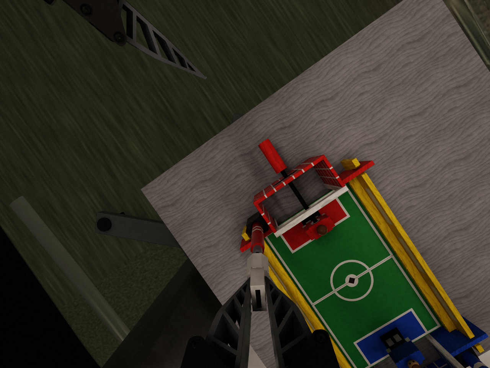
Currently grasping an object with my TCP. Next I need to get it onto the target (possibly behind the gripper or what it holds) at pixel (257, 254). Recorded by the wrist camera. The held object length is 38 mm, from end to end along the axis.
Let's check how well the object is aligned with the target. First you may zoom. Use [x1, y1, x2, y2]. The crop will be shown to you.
[210, 230, 310, 330]
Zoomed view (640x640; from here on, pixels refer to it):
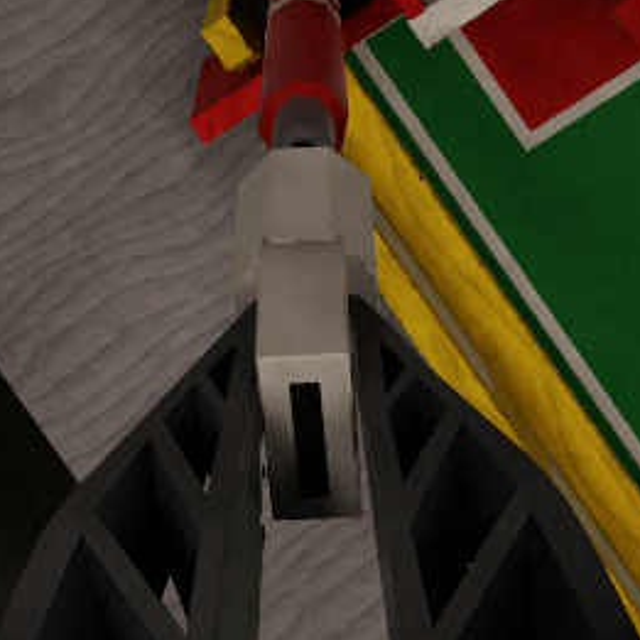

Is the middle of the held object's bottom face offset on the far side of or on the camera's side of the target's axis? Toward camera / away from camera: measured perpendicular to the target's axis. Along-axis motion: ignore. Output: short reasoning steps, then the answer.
Leading end at (305, 202), target at (303, 157)
Gap along the axis ≈ 13.6 mm
Pushed straight on, it lands at (305, 162)
Its miss has a component of 5.4 px away from the camera
Scale that way ≈ 7.5 px/mm
Offset = 5.4 / 7.5 = 0.7 mm
Answer: far side

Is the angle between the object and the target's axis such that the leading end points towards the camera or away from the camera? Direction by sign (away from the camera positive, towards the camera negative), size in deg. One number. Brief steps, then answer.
If it were straight, the object would be seen about 22° from end-on
It's seen about 36° from end-on
Its tail end leans 36 - 22 = 14° away from the camera, so its leading end points towards the camera
Answer: -14

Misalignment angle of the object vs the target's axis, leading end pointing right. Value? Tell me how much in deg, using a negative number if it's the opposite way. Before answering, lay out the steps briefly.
Leading end at (305, 202)
30 mm back along its center line: (308, 381)
If it were straight, that would be at (305, 316)
The difference has a component of 2.9 px right
At about 9.77 px/mm, that's 2.9 / 9.77 = 0.3 mm
Its tail end leans asin(0.3 / 30) = 1° that way, so its leading end points left
Answer: -1
